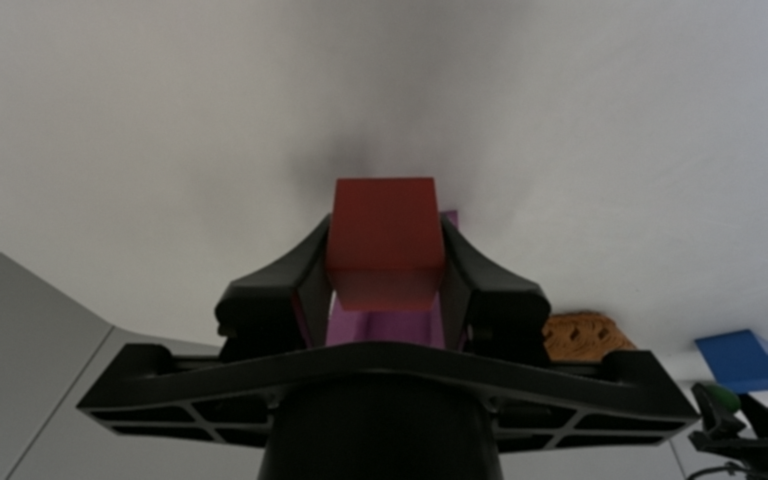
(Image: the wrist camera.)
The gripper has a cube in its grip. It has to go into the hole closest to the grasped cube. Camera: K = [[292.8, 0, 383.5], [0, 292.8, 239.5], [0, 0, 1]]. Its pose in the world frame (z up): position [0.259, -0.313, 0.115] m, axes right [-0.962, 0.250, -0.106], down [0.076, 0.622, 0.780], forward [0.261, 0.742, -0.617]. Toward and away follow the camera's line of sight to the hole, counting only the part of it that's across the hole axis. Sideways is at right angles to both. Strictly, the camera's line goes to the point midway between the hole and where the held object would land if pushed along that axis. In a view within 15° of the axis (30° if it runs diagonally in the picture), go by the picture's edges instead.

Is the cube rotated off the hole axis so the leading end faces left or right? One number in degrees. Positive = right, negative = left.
-10

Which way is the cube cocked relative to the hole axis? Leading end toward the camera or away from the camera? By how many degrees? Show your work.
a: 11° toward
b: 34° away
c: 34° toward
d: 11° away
Leading end at [386, 270]
30 mm back along its center line: [385, 240]
If it were straight, that would be at [371, 236]
The difference has a component of 8.9 px toward the camera
At about 1.54 px/mm, that's 8.9 / 1.54 = 5.8 mm
Its rear end leans asin(5.8 / 30) = 11° that way, so its leading end points away from the camera
Answer: d

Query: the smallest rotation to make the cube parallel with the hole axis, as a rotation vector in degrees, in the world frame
[5, 0, 14]

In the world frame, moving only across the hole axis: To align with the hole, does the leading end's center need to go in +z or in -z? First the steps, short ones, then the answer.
Move right ≈ -5.7 mm, along [-0.89, 0.00, -0.46]
Move away from the camera ≈ -4.0 mm, along [0.46, 0.00, -0.89]
z: -5.7 × -0.46 + -4.0 × -0.89 = 6.2 mm
Answer: +z

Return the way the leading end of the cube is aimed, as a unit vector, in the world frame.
[0.24, 0.97, -0.09]

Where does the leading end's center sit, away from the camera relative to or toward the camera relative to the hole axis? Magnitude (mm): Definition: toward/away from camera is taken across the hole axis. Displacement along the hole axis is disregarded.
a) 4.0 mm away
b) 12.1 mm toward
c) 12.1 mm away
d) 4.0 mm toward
a

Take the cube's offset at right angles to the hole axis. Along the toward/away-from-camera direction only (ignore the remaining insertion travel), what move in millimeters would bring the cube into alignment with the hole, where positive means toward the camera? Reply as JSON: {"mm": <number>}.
{"mm": 4.0}

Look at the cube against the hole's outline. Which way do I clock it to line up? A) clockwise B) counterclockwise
A

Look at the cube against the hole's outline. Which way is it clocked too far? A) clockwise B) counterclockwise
B

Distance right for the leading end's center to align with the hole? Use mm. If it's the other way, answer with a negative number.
-5.7

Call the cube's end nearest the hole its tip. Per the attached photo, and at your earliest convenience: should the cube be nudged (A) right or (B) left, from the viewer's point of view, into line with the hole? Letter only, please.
B

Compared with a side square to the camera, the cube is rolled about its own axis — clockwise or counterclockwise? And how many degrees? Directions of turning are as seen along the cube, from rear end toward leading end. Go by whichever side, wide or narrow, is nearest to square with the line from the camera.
Clockwise, 1°

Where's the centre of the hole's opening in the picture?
[393, 307]

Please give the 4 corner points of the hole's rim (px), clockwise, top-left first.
[364, 275], [431, 272], [430, 347], [352, 345]

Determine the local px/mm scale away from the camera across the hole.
1.4

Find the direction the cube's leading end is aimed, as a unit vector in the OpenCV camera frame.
[0.02, 0.55, 0.84]

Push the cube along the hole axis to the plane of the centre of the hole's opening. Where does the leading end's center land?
[399, 298]

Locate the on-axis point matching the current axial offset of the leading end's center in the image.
[379, 279]
